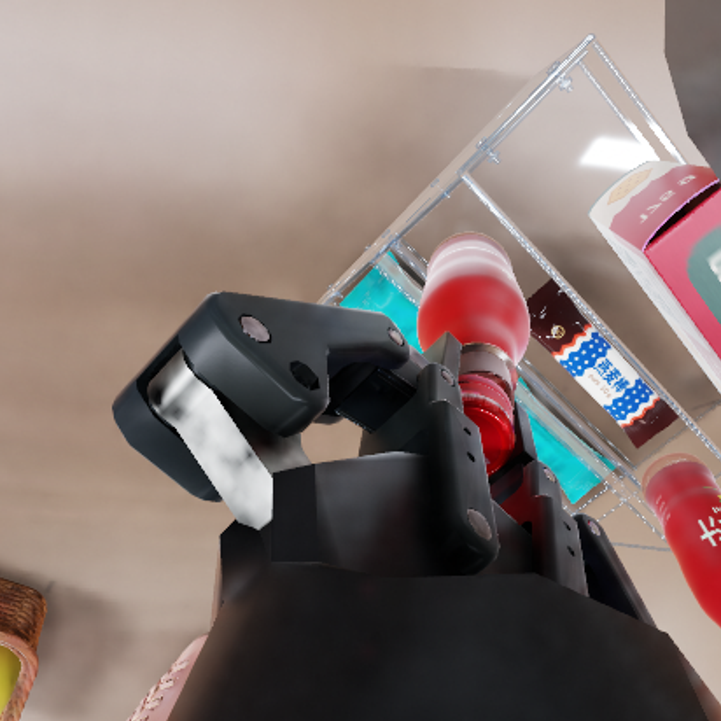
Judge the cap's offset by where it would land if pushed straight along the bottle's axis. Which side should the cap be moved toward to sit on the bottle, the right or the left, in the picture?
right
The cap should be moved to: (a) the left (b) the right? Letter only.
b
